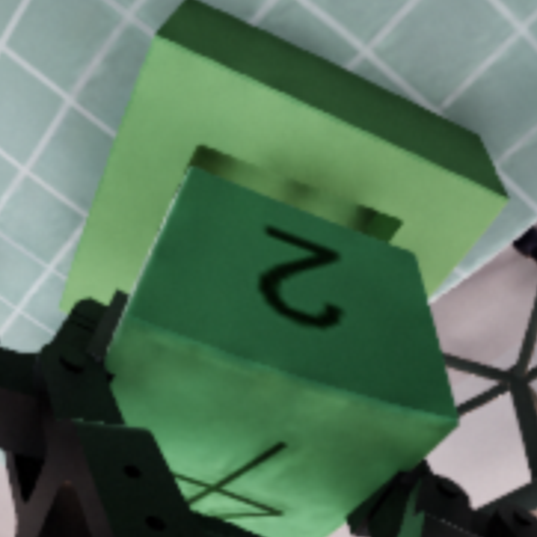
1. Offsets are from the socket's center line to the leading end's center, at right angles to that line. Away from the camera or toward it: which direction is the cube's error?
Toward the camera.

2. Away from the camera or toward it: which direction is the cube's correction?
Away from the camera.

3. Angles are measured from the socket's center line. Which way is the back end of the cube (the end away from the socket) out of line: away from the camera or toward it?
Toward it

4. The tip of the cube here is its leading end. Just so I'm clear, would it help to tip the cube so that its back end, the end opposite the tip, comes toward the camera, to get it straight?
No

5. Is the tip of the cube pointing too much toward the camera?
No
